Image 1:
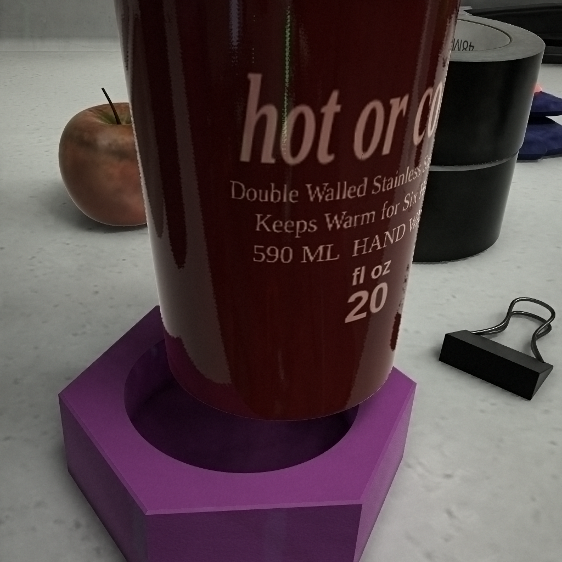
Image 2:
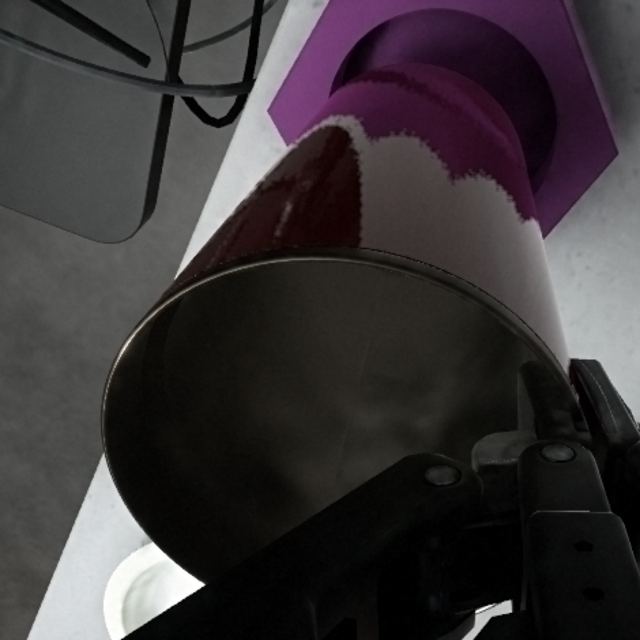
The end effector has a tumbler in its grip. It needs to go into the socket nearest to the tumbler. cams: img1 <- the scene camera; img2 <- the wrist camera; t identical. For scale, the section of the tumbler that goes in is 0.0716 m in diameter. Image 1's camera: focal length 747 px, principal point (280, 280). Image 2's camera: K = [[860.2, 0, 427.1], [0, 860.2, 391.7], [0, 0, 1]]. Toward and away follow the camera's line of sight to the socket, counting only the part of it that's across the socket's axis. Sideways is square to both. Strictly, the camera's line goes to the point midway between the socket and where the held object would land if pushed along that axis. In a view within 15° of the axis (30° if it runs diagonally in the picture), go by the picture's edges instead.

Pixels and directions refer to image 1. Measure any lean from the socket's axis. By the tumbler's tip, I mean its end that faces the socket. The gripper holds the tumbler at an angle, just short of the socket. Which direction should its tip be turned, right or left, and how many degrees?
Left, 2 degrees
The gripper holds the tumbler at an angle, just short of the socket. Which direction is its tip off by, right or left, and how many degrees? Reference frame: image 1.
Right, 2 degrees
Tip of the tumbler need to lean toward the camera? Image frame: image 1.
No
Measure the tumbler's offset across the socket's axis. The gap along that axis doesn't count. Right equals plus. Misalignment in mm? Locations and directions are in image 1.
11.3 mm
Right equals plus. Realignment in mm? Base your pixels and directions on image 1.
-11.3 mm
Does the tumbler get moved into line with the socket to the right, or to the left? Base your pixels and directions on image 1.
left
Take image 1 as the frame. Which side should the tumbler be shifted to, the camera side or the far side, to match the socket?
The camera side, 1.4 mm.
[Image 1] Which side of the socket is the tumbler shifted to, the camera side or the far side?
The far side, 1.4 mm.
